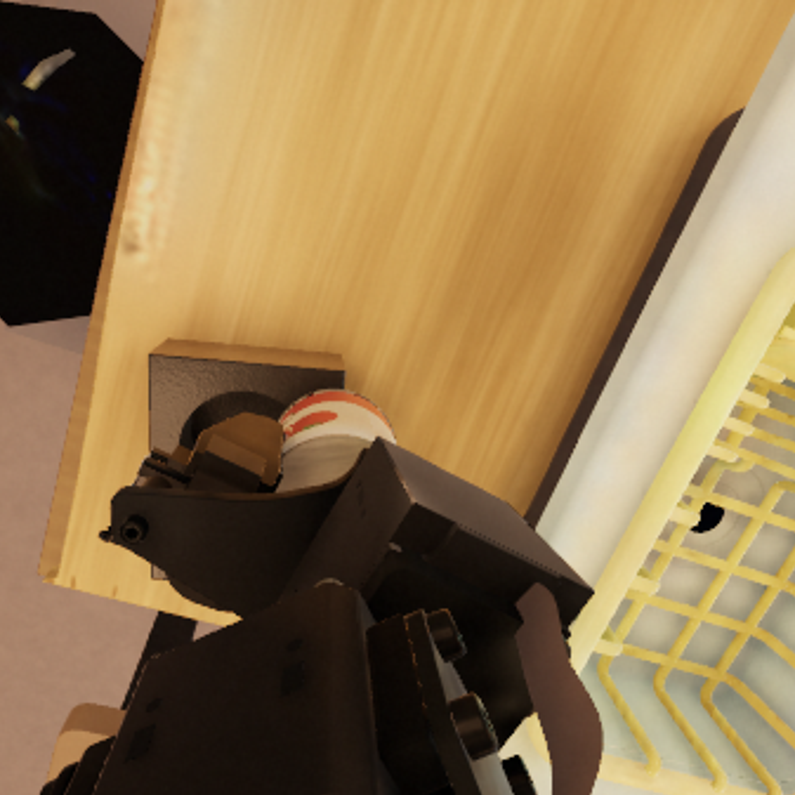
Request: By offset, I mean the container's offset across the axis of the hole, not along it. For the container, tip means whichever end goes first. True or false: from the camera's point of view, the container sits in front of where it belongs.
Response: True
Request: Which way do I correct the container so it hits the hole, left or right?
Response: left
